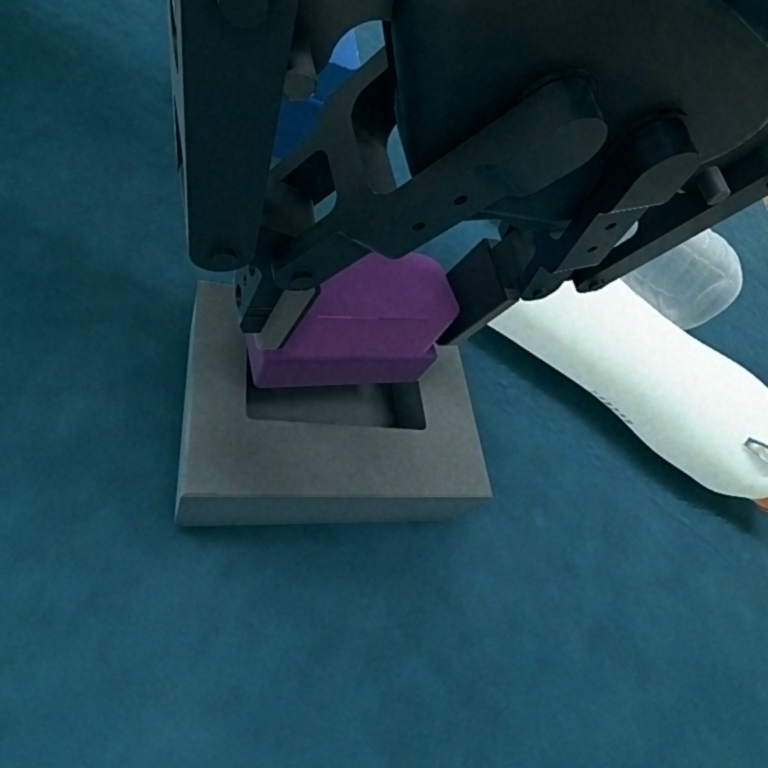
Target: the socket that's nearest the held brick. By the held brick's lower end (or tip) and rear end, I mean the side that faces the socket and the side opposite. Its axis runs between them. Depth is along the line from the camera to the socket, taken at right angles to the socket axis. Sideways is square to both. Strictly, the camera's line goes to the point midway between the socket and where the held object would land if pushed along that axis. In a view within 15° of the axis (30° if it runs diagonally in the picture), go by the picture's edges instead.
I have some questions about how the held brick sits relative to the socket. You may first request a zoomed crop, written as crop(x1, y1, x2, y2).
crop(150, 180, 510, 540)
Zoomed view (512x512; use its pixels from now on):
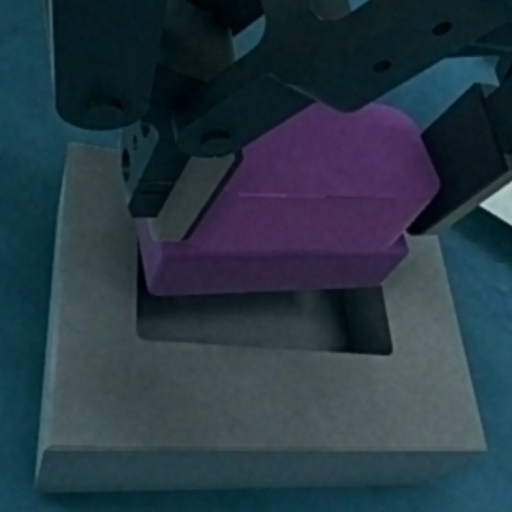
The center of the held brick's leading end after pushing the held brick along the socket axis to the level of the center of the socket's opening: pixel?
(258, 245)
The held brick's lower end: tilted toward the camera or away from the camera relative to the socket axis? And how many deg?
toward, 1 deg
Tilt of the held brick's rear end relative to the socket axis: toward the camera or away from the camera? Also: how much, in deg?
away, 1 deg
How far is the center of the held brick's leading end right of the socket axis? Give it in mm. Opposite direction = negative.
-9
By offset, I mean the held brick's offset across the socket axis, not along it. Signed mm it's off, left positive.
9 mm
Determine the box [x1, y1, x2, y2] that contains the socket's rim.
[136, 214, 394, 356]
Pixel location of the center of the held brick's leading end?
(262, 238)
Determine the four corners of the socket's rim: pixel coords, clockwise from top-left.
(138, 214), (374, 246), (394, 356), (136, 339)
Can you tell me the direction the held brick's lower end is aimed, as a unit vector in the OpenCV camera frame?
[-0.41, 0.49, 0.77]
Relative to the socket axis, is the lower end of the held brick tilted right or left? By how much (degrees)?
0 deg
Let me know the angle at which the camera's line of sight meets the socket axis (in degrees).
36 deg
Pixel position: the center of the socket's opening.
(270, 287)
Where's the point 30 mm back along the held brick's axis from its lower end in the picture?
(304, 167)
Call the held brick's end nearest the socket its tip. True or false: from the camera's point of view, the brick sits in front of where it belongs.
False
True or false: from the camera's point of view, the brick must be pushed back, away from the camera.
False
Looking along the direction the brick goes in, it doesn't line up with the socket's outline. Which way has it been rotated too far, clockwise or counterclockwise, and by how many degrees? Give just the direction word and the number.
counterclockwise 9
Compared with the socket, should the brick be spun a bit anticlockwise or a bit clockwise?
clockwise
